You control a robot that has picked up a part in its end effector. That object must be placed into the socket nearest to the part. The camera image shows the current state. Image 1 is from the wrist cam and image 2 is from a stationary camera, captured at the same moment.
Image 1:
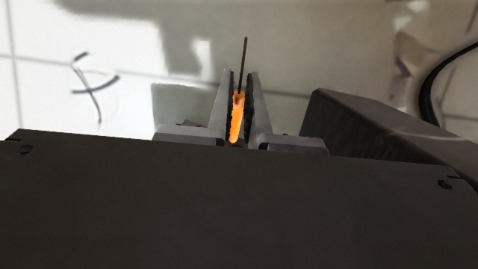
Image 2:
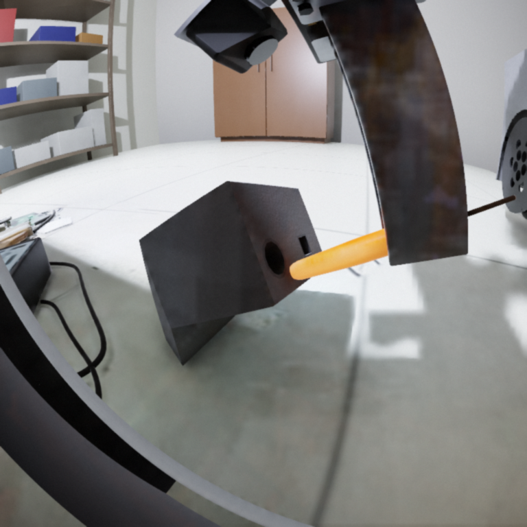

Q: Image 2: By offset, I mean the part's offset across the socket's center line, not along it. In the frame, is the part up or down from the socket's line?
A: It's down from the line in the frame.
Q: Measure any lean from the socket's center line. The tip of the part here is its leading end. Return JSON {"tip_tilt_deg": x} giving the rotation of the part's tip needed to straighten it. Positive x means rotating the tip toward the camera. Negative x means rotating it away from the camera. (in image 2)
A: {"tip_tilt_deg": -4}
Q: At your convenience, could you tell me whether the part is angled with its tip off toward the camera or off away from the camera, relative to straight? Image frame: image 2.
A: Toward
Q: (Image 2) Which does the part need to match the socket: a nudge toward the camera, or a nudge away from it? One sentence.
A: It needs a nudge toward the camera.
